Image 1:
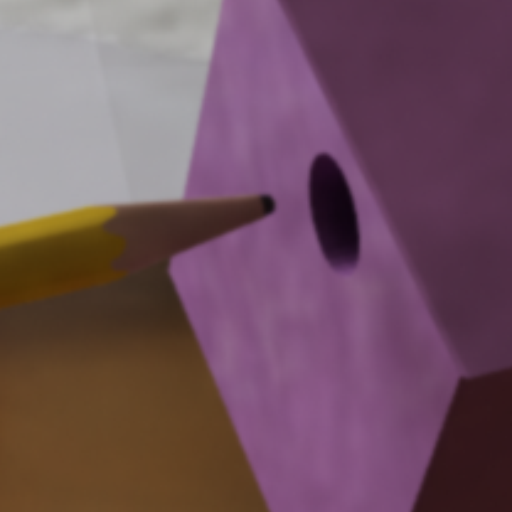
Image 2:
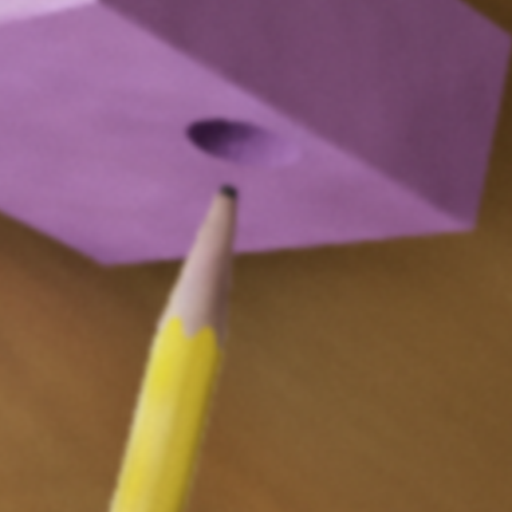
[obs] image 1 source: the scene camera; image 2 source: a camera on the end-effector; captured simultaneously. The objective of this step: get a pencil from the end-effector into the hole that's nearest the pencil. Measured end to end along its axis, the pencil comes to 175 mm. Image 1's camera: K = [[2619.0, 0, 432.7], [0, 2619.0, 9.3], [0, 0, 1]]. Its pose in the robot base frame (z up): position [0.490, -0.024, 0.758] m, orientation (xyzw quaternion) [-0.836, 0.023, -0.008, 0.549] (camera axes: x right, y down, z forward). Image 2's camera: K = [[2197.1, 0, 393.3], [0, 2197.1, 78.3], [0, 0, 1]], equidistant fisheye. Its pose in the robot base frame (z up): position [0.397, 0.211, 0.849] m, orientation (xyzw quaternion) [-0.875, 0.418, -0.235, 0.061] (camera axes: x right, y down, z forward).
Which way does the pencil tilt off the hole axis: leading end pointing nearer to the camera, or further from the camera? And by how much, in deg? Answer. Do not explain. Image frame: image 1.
1 deg nearer
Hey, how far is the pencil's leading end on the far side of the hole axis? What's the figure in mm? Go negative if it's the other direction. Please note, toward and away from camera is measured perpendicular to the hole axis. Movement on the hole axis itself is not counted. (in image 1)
0
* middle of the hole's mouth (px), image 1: [333, 215]
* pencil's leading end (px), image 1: [275, 203]
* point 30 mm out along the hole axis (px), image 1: [31, 285]
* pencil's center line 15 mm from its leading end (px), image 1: [124, 238]
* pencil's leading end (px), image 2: [230, 185]
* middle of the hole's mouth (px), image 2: [243, 144]
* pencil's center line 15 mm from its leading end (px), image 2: [193, 323]
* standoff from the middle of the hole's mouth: 6 mm
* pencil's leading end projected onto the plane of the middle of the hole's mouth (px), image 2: [242, 135]
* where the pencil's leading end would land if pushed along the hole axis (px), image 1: [329, 190]
